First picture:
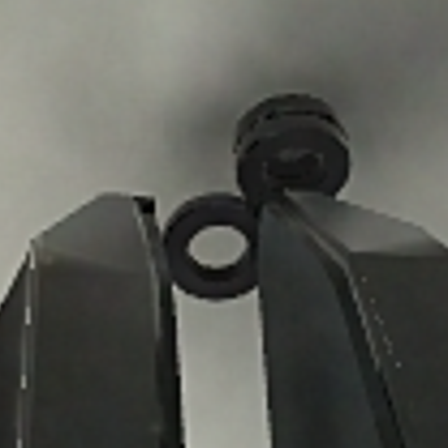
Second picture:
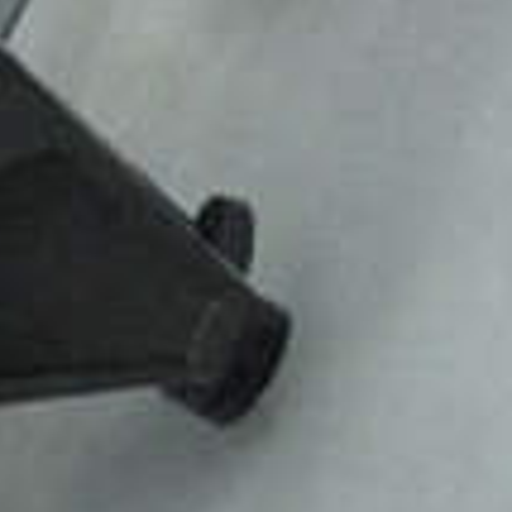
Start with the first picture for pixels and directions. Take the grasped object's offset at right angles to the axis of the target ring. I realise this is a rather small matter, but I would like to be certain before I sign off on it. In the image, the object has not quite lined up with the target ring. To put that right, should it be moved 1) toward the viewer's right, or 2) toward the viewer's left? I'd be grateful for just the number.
1

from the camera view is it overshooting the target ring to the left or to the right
to the left

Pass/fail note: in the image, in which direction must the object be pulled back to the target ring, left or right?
Right

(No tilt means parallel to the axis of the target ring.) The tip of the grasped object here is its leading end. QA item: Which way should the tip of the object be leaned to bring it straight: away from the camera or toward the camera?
The tip should be leaned 14° toward the camera.

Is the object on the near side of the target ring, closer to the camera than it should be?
No

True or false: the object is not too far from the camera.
False

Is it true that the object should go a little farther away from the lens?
No
